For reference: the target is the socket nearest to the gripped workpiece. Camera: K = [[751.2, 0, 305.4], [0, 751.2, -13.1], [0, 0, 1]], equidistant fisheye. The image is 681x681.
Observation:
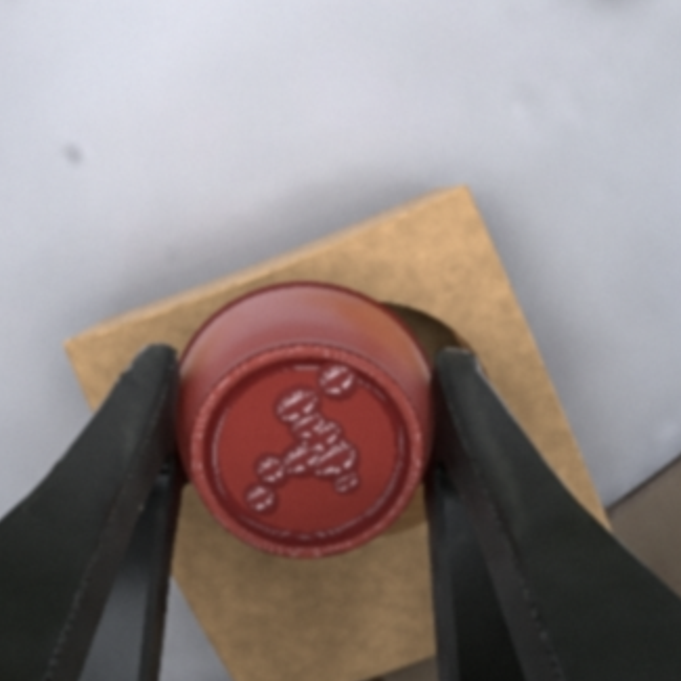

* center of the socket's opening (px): [366, 425]
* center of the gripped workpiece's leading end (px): [304, 408]
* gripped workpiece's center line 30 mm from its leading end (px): [306, 452]
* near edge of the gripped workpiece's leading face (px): [281, 282]
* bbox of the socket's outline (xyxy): [234, 301, 494, 538]
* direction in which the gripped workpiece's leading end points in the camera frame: [-0.01, 0.39, 0.92]
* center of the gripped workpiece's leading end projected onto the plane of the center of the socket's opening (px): [303, 399]
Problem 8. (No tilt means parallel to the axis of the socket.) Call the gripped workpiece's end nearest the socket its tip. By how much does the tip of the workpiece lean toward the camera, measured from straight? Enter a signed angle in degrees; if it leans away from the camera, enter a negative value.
-6°
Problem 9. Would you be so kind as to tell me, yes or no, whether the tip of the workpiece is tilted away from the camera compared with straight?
Yes
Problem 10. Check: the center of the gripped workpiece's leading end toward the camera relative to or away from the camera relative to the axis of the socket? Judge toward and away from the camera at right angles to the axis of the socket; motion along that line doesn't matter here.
toward
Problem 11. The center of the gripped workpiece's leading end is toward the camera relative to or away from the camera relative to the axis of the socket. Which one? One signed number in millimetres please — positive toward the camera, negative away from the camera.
6.1
